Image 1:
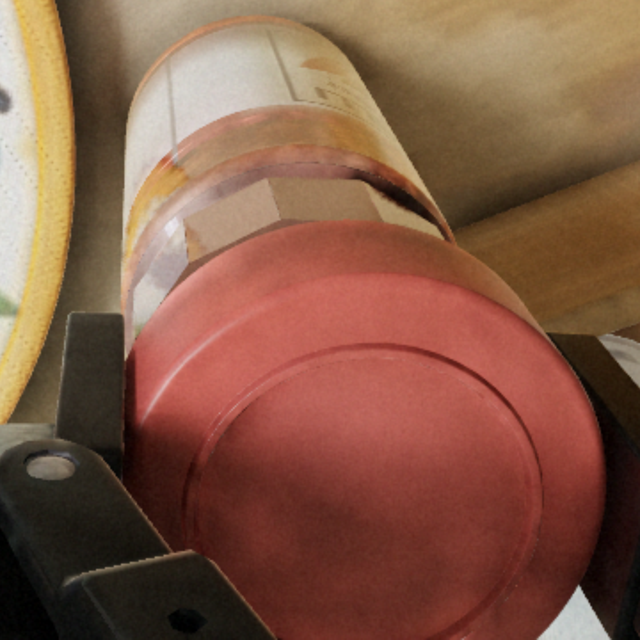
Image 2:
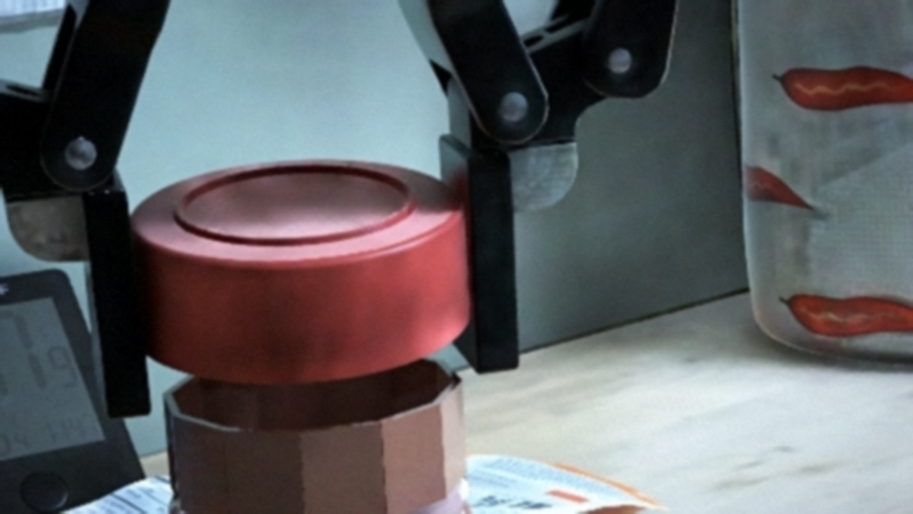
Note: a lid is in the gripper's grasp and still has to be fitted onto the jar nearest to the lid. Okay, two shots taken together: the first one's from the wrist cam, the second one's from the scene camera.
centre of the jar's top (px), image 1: (313, 389)
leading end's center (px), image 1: (333, 436)
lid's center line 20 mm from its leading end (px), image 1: (363, 512)
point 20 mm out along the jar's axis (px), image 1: (337, 470)
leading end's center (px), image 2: (301, 318)
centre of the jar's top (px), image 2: (312, 386)
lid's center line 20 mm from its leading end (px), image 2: (294, 204)
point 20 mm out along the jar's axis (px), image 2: (303, 269)
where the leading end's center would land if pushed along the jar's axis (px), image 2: (306, 386)
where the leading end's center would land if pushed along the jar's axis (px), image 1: (320, 391)
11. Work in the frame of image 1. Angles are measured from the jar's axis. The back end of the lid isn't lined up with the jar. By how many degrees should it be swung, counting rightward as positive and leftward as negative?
-2.2°
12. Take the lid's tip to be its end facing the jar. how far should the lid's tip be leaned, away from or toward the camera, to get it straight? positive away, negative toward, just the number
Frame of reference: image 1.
-5.8°
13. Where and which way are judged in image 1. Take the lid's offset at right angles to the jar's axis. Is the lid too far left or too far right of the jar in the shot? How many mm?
Right, 0.7 mm
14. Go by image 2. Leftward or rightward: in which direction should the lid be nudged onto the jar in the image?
Rightward
